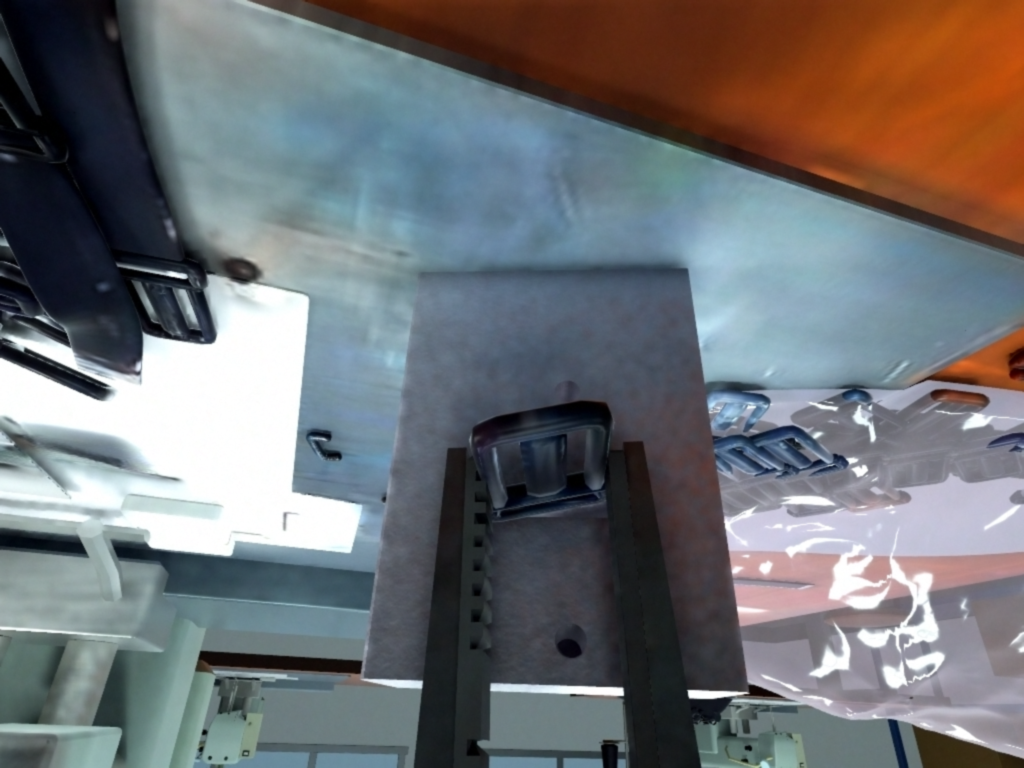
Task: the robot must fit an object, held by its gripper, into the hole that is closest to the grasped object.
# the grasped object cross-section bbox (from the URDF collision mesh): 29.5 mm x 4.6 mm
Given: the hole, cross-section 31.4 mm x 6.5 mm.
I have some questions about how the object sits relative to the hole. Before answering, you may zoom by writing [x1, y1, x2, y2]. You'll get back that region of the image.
[360, 360, 720, 720]
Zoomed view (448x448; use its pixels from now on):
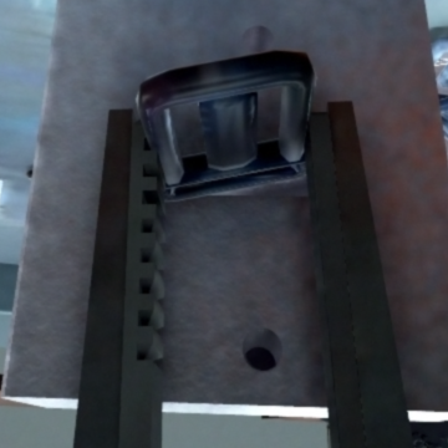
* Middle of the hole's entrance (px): (260, 178)
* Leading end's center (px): (233, 181)
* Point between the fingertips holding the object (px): (230, 128)
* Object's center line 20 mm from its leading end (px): (230, 139)
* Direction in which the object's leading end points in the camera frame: [0.08, 0.50, 0.86]
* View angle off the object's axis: 18.6°
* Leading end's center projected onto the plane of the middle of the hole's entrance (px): (233, 188)
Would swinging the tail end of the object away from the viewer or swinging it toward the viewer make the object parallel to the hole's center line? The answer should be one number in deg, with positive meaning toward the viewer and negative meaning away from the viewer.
0.6
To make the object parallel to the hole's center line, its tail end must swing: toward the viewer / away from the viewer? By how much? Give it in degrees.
Toward, 0.6°
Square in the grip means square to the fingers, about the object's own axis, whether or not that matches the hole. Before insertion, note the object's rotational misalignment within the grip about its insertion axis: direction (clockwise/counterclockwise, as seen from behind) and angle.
Counterclockwise, 9.3°
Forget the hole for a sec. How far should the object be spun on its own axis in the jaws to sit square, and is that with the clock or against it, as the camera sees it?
9.3 degrees with the clock
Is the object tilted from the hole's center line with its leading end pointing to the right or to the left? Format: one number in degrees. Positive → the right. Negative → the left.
0.8
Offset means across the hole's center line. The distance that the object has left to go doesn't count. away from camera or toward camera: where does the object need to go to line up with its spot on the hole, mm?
away from camera, 2.0 mm
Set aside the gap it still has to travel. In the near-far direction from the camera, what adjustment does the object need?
Move it farther from the camera.
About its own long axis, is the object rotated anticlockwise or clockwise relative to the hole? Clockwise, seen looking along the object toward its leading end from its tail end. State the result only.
Anticlockwise
